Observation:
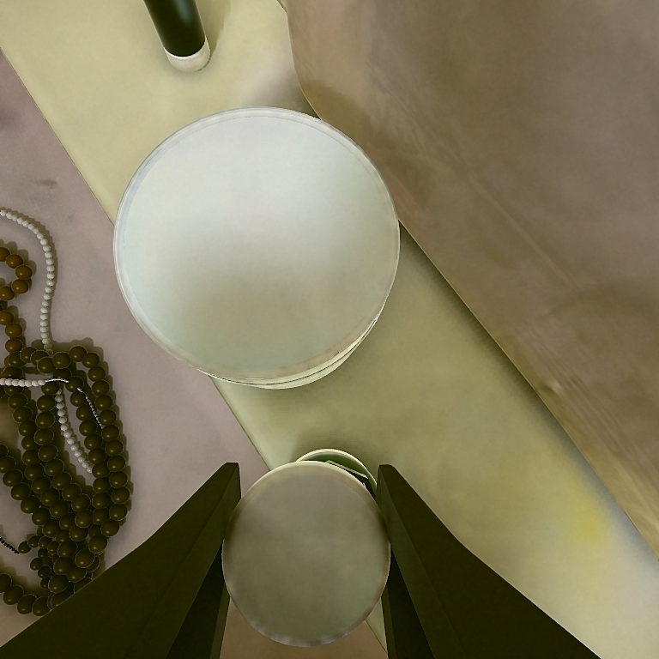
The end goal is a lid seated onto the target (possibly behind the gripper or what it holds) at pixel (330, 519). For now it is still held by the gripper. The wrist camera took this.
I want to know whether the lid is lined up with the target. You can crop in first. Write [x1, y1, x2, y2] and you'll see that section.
[190, 359, 490, 659]
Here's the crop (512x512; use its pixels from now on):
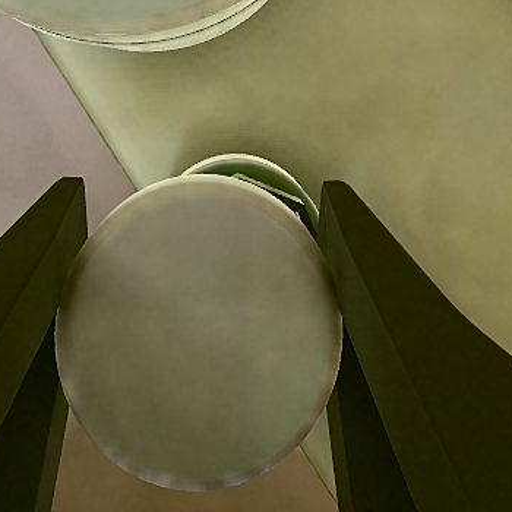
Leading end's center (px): [201, 312]
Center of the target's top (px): [240, 273]
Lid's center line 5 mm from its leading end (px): [200, 324]

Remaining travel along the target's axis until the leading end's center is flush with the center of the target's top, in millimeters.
Unclear when looking along the axis: about 15 to 29 mm. A look from the side would settle it.
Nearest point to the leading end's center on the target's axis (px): [246, 315]
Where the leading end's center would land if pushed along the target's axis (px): [202, 271]
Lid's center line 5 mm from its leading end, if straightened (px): [200, 325]

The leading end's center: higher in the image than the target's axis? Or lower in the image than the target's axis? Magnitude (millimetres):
0.3 mm higher

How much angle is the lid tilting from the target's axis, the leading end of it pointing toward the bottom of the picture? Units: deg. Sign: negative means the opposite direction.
1

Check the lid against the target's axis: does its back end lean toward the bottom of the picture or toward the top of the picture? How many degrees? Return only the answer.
1° up
